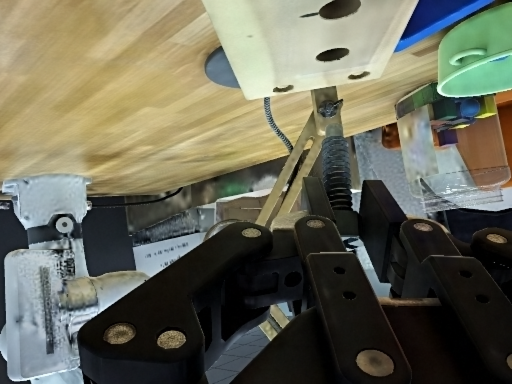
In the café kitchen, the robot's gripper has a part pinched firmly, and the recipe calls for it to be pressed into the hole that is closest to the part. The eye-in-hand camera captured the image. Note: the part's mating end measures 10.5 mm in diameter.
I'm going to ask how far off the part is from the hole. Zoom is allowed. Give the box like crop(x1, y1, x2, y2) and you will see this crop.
crop(220, 0, 430, 210)
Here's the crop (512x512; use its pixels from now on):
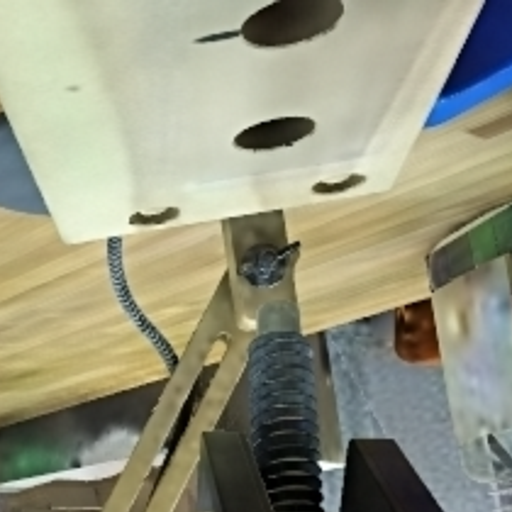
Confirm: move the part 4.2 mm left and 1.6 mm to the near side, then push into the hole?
Not yet. That move goes the wrong way. Swing the part's back end 4.6° right and 20.9° to the far side, pivoting on its leading end. Shift the part 4.2 mm right and 1.6 mm to the near side. Then guide it straight in.
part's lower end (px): (277, 310)
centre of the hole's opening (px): (274, 135)
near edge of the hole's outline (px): (273, 119)
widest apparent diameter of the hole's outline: 83 px
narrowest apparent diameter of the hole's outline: 29 px
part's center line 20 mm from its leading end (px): (283, 412)
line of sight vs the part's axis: 57.1°
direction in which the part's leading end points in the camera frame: [0.03, -0.91, 0.42]
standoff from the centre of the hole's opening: 30.1 mm
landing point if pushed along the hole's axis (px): (251, 143)
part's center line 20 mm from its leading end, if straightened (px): (295, 424)
